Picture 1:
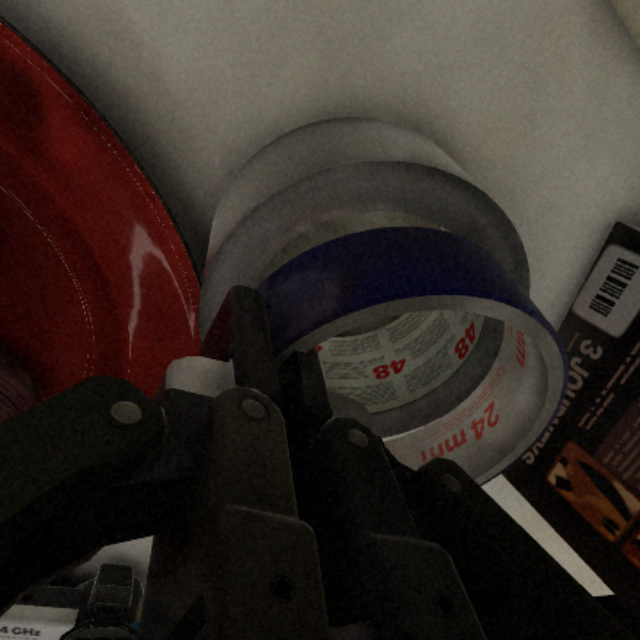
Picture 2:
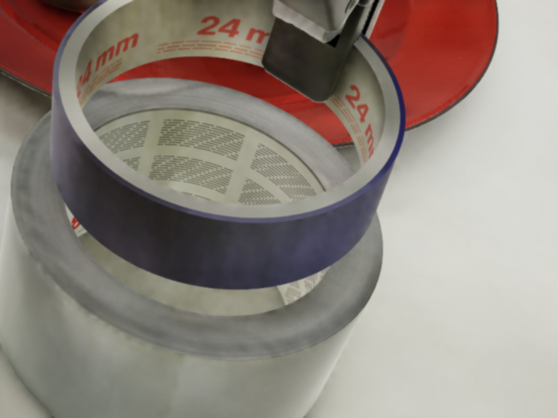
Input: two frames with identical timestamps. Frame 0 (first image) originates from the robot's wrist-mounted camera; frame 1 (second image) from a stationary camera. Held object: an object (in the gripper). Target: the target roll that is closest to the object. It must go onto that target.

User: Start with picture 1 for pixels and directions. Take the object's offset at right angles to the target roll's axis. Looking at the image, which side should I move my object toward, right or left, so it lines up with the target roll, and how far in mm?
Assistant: Right, 1.0 mm
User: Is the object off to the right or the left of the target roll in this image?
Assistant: The left
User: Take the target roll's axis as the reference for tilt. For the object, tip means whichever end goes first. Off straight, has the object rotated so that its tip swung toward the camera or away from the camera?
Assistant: Toward the camera
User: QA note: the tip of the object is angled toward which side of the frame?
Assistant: Left
